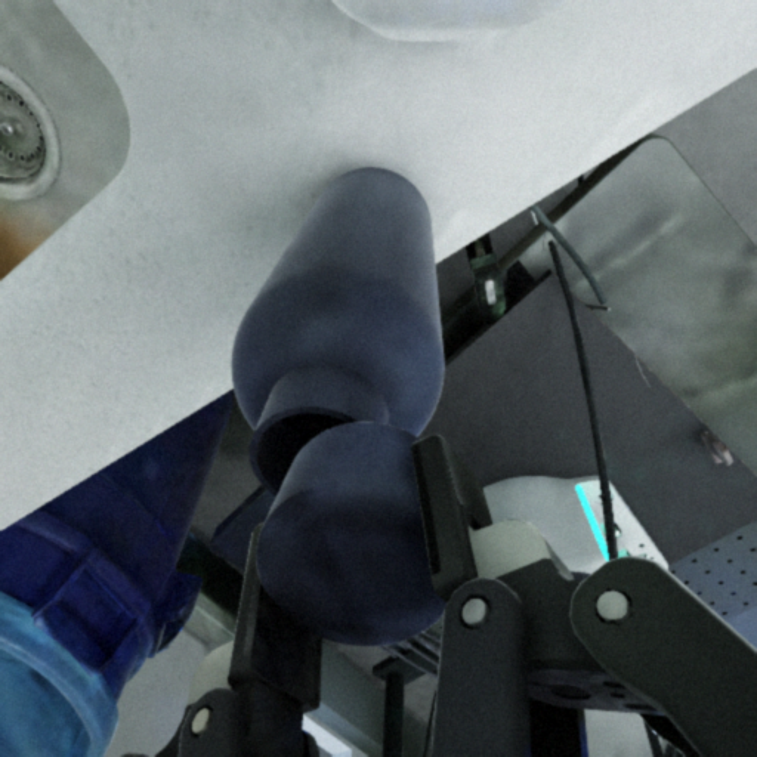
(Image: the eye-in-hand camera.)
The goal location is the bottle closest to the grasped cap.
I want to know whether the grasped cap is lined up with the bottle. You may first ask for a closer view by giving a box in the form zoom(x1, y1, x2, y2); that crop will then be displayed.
zoom(210, 230, 660, 680)
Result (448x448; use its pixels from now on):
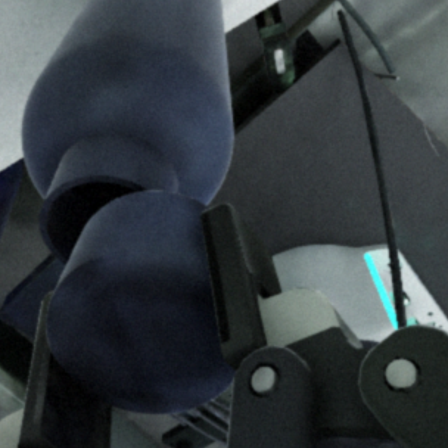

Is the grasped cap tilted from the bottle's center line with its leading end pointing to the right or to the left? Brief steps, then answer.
Leading end at [159, 263]
20 mm back along its center line: [149, 317]
If it were straight, that would be at [153, 328]
The difference has a component of 6.0 px to the left
At about 4.56 px/mm, that's 6.0 / 4.56 = 1.3 mm
Its rear end leans asin(1.3 / 20) = 4° that way, so its leading end points to the right
Answer: right

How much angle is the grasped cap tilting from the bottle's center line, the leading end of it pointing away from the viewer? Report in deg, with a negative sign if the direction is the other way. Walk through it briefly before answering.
Leading end at [159, 263]
20 mm back along its center line: [149, 317]
If it were straight, that would be at [153, 328]
The difference has a component of 9.7 px toward the viewer
At about 3.05 px/mm, that's 9.7 / 3.05 = 3.2 mm
Its rear end leans asin(3.2 / 20) = 9° that way, so its leading end points away from the viewer
Answer: 9

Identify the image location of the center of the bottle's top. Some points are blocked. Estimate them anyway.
[106, 230]

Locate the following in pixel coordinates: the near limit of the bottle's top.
[113, 175]

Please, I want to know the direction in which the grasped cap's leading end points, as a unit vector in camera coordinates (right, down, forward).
[0.10, -0.38, 0.92]

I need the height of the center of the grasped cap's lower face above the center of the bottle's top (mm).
9.5 mm

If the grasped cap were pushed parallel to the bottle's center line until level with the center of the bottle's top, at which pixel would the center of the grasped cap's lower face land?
[162, 238]

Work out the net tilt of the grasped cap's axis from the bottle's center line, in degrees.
10°
